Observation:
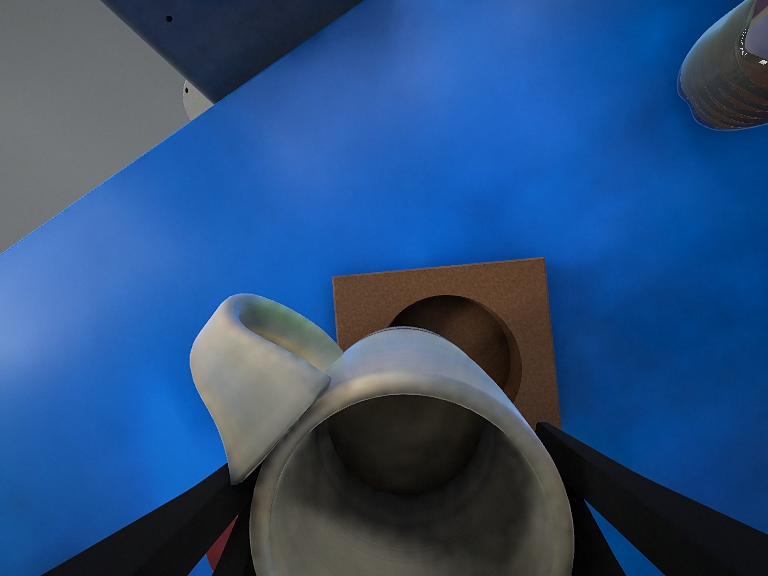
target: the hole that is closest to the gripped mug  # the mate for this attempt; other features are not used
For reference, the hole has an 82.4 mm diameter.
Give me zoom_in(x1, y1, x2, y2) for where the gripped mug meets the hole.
zoom_in(190, 186, 580, 576)
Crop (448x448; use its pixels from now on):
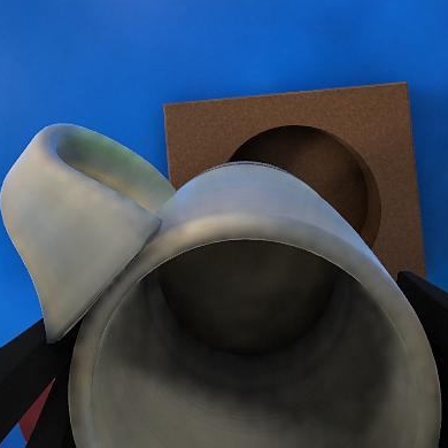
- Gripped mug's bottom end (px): (245, 250)
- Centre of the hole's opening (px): (295, 207)
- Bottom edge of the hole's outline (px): (296, 290)
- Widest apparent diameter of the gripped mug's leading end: 181 px
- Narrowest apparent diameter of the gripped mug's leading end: 177 px
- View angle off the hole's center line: 12 degrees
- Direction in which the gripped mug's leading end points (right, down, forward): [0.03, 0.04, 1.00]
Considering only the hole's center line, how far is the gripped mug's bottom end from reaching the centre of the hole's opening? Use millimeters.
Unclear from nearly end-on: probably 15 to 36 mm. A look from the side would settle it.
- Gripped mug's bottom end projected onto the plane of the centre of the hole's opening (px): (248, 236)
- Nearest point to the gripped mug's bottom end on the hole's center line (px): (299, 217)
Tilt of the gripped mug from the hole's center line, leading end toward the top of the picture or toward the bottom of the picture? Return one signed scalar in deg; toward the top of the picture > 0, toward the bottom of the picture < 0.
-1
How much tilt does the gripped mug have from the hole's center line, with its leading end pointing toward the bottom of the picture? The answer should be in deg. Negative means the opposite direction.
1
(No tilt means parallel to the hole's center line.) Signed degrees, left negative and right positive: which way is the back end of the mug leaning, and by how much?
+5°
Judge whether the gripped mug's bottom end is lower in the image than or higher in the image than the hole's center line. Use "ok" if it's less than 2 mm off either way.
Lower
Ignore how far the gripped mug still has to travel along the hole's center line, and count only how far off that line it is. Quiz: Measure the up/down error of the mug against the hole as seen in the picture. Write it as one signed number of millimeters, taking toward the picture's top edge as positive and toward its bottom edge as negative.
-15.3 mm
